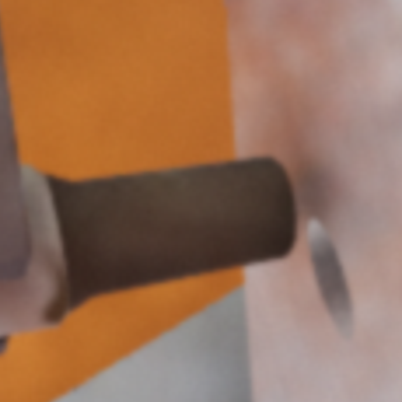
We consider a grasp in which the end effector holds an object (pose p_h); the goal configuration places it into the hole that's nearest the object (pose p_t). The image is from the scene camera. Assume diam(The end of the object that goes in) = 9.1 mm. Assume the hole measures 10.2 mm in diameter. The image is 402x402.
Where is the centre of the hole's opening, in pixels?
(330, 279)
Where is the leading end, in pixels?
(283, 206)
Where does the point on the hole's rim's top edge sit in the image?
(311, 218)
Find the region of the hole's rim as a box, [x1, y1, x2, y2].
[307, 218, 354, 339]
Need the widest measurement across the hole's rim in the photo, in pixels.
126
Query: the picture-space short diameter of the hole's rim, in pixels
28
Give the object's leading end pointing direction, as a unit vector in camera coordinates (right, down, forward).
[0.97, -0.19, 0.16]
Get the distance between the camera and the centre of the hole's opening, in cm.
11.2 cm
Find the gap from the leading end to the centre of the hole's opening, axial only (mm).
1.6
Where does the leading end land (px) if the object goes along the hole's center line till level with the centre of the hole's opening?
(302, 200)
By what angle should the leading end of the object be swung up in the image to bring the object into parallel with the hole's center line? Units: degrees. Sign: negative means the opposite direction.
7.6
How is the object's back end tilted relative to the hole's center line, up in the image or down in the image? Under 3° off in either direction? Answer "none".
up
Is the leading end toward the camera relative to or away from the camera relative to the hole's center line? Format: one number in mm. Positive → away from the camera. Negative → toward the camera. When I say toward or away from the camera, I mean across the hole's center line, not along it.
1.1
